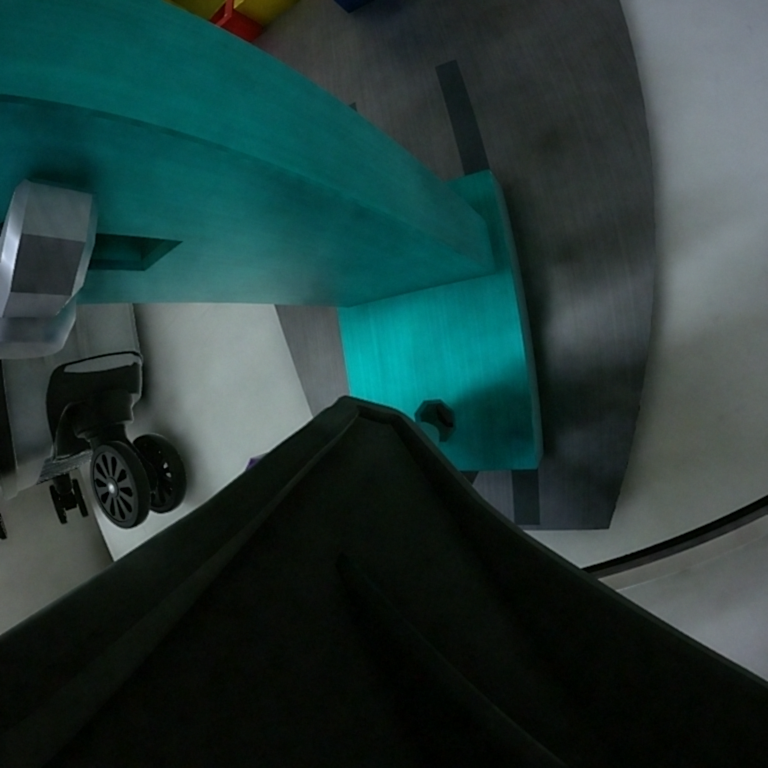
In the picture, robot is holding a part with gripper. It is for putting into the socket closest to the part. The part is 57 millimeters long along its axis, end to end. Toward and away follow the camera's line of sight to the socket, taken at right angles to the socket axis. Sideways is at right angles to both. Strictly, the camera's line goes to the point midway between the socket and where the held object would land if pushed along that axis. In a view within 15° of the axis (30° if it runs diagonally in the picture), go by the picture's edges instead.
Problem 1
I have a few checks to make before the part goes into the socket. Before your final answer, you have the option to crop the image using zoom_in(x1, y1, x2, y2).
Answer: zoom_in(390, 380, 490, 480)
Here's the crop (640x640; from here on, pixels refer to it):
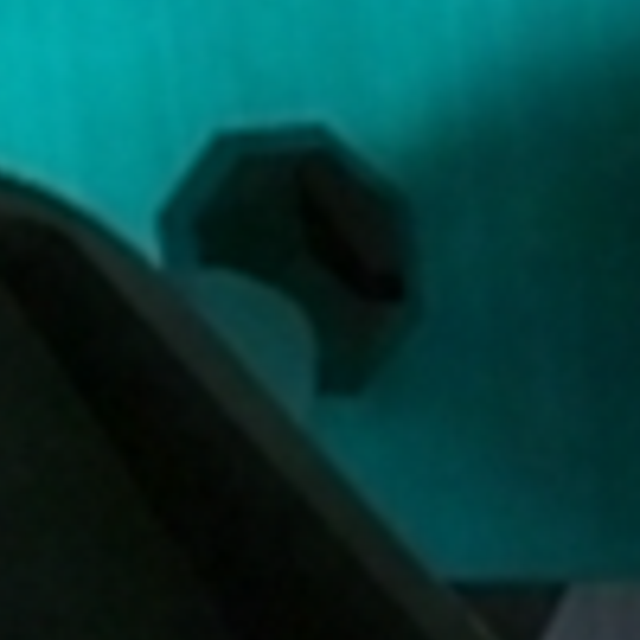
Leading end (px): x=260, y=345
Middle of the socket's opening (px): x=285, y=264
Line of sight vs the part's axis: 27°
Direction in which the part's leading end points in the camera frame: [0.49, -0.11, 0.86]
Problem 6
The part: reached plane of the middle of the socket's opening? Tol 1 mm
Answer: Yes
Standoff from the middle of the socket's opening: 0.0006 m
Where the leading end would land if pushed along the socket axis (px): x=266, y=341
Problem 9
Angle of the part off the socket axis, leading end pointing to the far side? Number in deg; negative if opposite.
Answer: +1
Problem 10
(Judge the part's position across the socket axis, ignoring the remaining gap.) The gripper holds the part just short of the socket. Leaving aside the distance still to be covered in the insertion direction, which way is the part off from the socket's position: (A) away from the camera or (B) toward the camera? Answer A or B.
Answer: A
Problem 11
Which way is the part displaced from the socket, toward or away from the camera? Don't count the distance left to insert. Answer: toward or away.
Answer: away
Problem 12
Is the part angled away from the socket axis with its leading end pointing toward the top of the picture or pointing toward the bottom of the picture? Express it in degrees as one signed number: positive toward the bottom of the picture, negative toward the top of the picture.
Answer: +1
